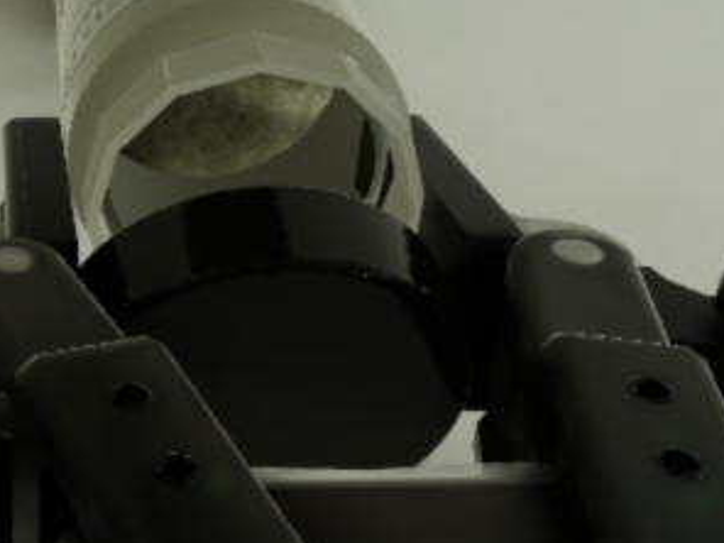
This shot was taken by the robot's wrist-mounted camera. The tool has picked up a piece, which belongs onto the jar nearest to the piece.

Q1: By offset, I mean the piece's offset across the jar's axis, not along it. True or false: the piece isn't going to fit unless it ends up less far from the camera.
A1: True
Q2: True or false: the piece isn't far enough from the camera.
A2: False
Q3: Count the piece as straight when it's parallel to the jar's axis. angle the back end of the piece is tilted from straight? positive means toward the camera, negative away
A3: -13°
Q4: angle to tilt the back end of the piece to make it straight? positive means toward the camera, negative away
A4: +13°
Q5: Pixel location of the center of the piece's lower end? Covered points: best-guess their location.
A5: [245, 328]
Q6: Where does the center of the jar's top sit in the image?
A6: [254, 216]
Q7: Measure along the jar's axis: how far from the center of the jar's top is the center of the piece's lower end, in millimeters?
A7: 6 mm
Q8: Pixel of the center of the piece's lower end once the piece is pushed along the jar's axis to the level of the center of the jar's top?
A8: [237, 297]
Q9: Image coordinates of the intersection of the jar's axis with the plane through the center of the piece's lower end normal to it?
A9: [263, 245]
